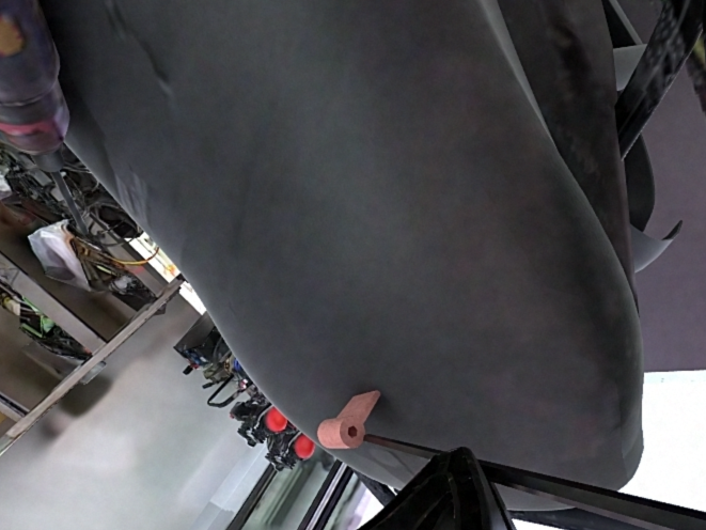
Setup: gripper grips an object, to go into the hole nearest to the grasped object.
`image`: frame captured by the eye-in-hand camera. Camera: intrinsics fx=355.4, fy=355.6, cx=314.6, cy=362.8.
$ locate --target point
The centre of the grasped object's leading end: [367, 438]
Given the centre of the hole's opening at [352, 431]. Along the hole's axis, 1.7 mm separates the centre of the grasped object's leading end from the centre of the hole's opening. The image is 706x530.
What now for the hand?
Tilt the object's tail end 7° up in the image and 14° away from the camera, pivoting on its leading end. Shift the object 4.1 mm up in the image and 8.1 mm toward the camera. Then slide it straight in.
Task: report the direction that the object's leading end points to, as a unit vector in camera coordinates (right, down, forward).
[-0.27, 0.09, 0.96]
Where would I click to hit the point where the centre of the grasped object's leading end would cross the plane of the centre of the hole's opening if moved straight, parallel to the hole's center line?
[365, 438]
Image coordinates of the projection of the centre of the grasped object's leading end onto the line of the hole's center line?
[354, 431]
